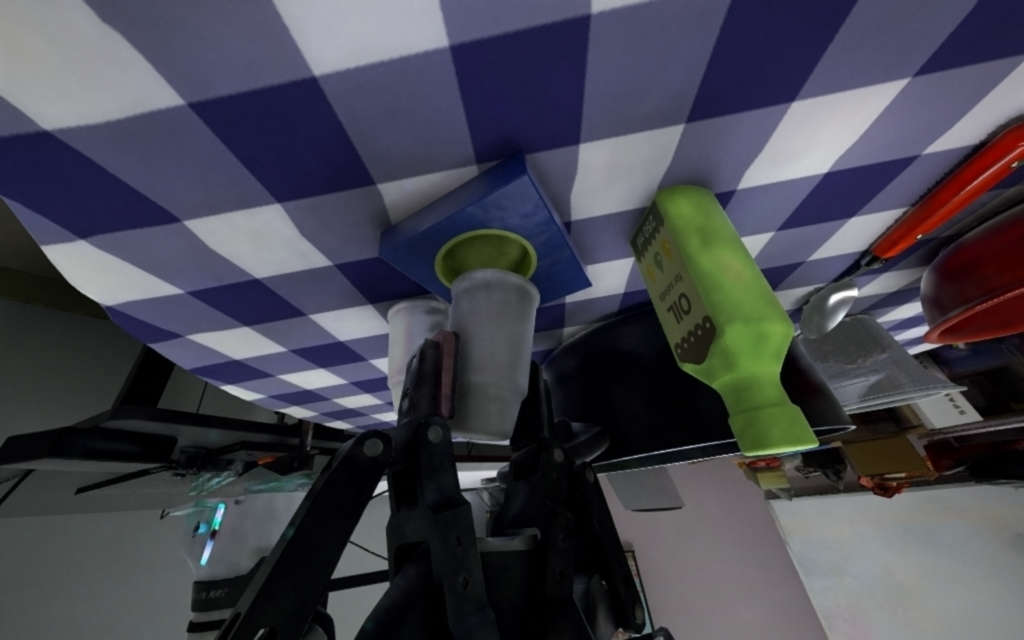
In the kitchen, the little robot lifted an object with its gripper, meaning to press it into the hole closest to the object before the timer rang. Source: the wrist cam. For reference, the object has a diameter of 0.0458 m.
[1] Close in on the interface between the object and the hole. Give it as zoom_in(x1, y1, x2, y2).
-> zoom_in(350, 150, 650, 450)
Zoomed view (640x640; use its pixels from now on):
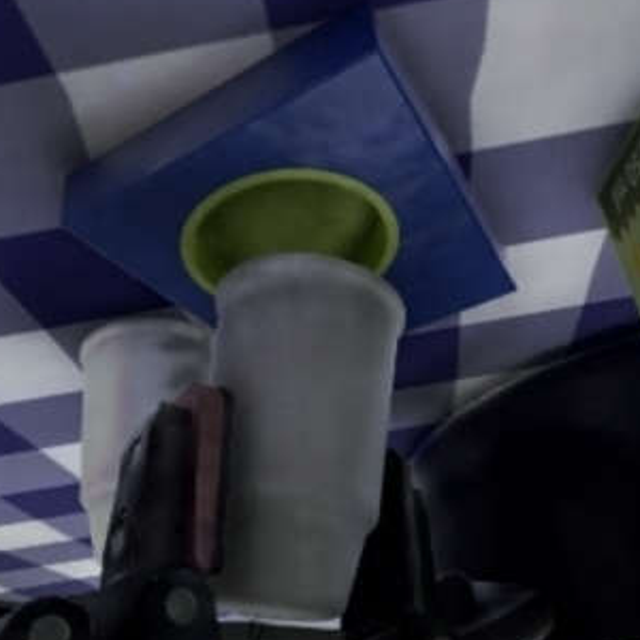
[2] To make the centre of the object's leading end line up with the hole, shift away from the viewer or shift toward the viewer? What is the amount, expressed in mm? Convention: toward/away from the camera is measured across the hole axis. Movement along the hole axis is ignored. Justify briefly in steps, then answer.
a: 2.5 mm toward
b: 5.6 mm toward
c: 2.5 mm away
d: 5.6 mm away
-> Leading end at (310, 309), hole at (291, 250)
Gap along the axis ≈ 14.2 mm
Pushed straight in, it lands at (305, 263)
Its miss has a component of 14.3 px away from the viewer
Scale that way ≈ 2.56 px/mm
Offset = 14.3 / 2.56 = 5.6 mm
So: b
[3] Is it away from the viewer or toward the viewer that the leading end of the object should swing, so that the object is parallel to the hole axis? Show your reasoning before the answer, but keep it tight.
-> If it were straight, the object would be seen about 55° from end-on
It's seen about 58° from end-on
Its rear end leans 58 - 55 = 3° away from the viewer, so its leading end points toward the viewer
So: Away
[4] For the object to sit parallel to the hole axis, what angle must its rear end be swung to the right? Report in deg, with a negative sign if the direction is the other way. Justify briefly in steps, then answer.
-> Leading end at (310, 309)
50 mm back along its center line: (284, 512)
If it were straight, that would be at (334, 508)
The difference has a component of 50.0 px to the left
At about 4.84 px/mm, that's 50.0 / 4.84 = 10.3 mm
Its rear end leans asin(10.3 / 50) = 12° that way, so its leading end points to the right
So: 12
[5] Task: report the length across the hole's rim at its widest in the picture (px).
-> 195 px
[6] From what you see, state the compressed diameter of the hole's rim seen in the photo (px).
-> 127 px
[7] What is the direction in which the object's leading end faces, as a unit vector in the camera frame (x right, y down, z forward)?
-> [0.09, -0.88, 0.46]
